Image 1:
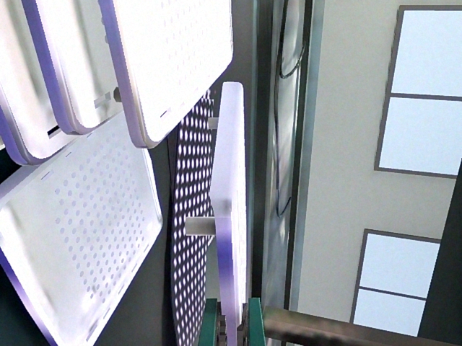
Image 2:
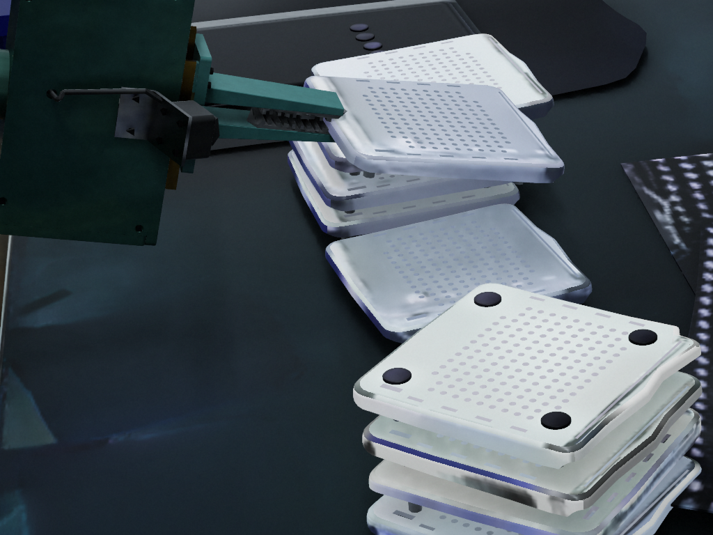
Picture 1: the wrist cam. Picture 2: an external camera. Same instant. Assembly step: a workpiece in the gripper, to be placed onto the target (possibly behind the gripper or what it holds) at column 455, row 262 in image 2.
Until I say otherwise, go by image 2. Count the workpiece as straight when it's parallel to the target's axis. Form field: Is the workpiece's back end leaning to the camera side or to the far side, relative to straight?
The back end leans 3° to the far side.

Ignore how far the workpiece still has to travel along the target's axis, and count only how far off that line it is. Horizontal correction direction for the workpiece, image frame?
right

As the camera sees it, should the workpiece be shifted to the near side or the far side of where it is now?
the near side

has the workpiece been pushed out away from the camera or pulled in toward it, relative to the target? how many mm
pushed out away from the camera, 10 mm

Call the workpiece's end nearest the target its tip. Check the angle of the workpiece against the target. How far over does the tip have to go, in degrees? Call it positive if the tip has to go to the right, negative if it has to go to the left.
+14°

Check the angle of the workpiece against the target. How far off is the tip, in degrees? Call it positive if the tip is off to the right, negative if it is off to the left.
-14°

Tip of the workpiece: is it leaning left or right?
Left.
